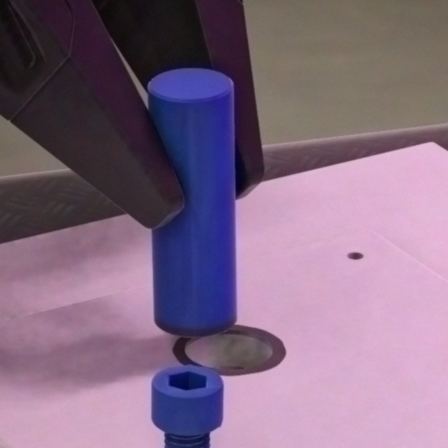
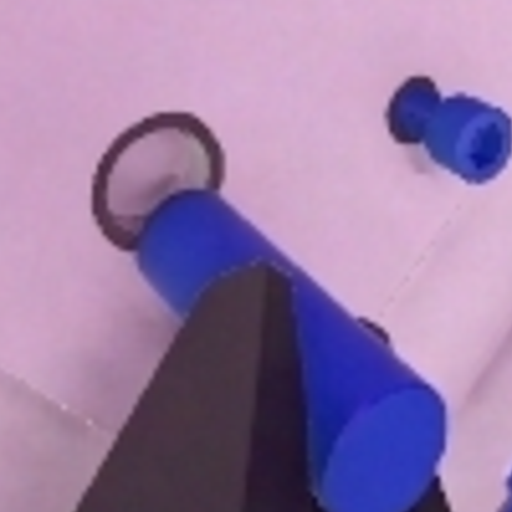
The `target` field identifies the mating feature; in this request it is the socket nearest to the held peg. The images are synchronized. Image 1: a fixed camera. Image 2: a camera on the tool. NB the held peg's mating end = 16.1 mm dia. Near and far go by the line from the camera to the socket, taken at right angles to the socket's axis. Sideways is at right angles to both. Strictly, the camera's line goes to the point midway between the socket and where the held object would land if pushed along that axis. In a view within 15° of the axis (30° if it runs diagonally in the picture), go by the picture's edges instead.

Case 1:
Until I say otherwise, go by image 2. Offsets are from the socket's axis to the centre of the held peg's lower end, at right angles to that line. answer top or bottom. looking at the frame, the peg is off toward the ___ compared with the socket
bottom

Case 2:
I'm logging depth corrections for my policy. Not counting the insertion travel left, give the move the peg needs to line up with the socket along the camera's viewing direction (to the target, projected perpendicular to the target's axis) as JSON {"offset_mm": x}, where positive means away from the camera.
{"offset_mm": -6}
